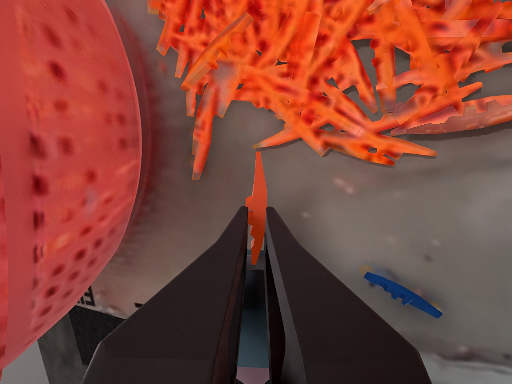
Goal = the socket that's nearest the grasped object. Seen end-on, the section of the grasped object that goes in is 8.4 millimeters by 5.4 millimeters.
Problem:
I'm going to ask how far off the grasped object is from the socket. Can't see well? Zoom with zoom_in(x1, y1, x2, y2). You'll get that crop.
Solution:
zoom_in(180, 180, 300, 300)
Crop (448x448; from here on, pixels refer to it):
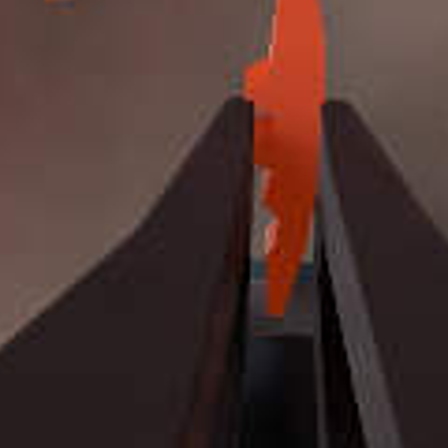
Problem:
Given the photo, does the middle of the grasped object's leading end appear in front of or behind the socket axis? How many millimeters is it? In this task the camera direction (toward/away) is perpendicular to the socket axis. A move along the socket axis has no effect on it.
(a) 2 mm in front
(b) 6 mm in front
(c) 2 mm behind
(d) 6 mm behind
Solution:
a
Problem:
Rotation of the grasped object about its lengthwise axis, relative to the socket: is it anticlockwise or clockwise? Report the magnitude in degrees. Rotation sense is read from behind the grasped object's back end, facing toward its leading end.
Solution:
Anticlockwise, 1.7°
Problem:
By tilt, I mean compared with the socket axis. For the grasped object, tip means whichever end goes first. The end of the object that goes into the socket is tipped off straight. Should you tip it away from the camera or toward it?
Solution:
away
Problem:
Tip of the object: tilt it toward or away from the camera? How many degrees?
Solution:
Away, 9.1°
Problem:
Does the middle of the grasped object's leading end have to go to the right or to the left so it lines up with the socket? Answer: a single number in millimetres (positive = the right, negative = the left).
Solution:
0
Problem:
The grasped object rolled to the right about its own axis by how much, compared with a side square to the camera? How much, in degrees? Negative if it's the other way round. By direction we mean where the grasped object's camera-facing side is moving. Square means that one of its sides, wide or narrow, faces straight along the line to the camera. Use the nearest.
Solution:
2.3
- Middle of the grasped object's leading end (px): (275, 301)
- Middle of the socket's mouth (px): (277, 307)
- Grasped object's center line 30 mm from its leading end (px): (290, 67)
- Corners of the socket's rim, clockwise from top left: (234, 281), (323, 285), (323, 335), (230, 330)
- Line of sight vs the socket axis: 43.6°
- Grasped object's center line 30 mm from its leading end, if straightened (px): (287, 90)
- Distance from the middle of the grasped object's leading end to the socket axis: 2 mm
